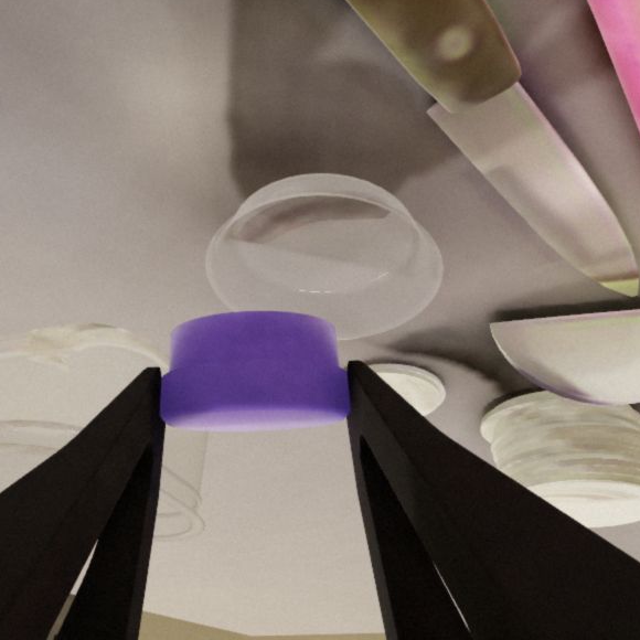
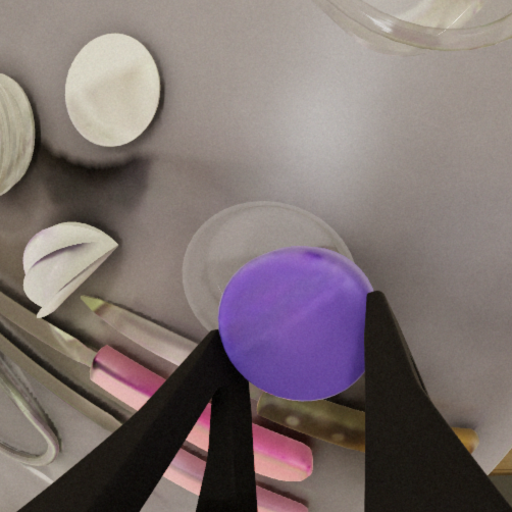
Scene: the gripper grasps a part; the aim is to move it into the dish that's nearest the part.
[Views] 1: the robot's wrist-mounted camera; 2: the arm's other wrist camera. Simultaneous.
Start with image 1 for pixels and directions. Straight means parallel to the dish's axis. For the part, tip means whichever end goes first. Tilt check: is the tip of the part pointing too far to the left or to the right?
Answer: left

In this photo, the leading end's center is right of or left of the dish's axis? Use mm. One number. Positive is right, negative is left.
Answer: -15

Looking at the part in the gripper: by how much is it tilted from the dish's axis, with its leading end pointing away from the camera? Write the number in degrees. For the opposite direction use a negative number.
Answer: -17

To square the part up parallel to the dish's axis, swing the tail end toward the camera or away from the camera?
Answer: Toward

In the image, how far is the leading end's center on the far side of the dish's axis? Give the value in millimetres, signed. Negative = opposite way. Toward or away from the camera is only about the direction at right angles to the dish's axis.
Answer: -2

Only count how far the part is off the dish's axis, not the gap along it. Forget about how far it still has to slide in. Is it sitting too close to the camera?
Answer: Yes
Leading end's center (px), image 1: [253, 335]
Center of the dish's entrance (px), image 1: [320, 276]
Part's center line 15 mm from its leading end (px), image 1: [255, 403]
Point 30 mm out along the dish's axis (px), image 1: [317, 385]
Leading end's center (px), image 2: [310, 310]
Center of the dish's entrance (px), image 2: [267, 287]
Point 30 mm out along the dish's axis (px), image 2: [253, 337]
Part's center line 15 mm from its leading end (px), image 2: [295, 327]
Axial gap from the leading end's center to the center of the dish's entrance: 20 mm
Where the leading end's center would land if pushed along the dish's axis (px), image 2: [312, 279]
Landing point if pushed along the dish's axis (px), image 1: [262, 266]
